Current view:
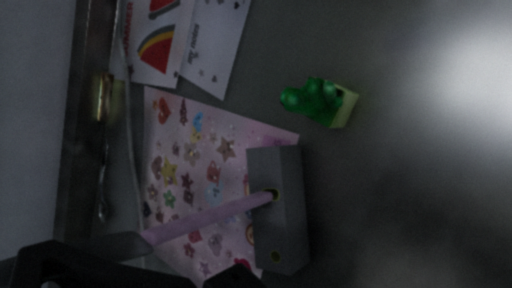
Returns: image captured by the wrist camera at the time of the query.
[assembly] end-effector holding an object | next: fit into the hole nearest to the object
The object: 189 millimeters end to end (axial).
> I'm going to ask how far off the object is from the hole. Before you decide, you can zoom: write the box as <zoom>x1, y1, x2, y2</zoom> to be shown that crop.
<zoom>200, 150, 300, 250</zoom>
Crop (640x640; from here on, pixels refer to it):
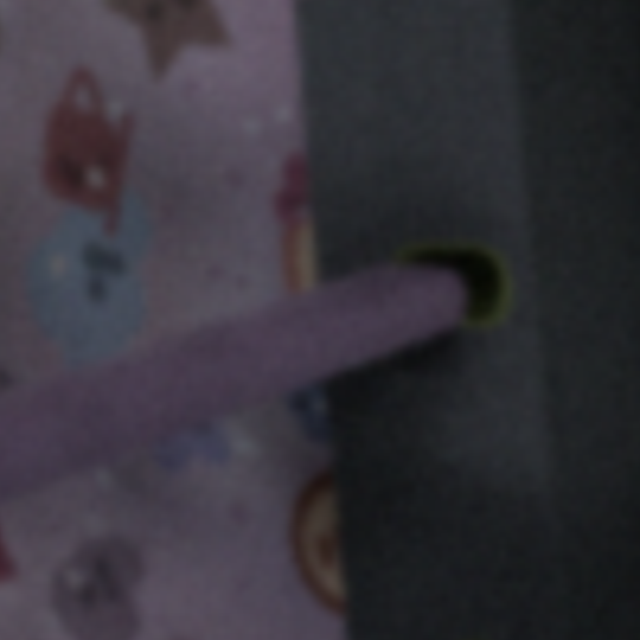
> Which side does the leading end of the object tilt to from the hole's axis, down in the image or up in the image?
up
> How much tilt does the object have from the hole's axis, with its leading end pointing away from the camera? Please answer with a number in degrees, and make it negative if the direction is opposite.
-2
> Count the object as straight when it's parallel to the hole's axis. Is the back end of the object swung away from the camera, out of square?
Yes
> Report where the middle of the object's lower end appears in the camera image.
(429,291)
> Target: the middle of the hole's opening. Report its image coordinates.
(449,284)
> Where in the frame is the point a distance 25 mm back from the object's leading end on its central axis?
(298,337)
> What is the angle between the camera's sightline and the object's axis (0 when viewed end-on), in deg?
40
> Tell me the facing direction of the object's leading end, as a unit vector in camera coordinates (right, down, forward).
[0.63, -0.09, 0.77]
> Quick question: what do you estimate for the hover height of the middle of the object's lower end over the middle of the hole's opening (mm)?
2
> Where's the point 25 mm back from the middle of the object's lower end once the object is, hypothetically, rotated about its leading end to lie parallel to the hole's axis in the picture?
(303,329)
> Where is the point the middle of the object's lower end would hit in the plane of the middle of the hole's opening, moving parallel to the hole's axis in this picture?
(438,289)
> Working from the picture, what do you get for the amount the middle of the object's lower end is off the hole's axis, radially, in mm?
2
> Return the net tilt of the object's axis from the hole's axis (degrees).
3
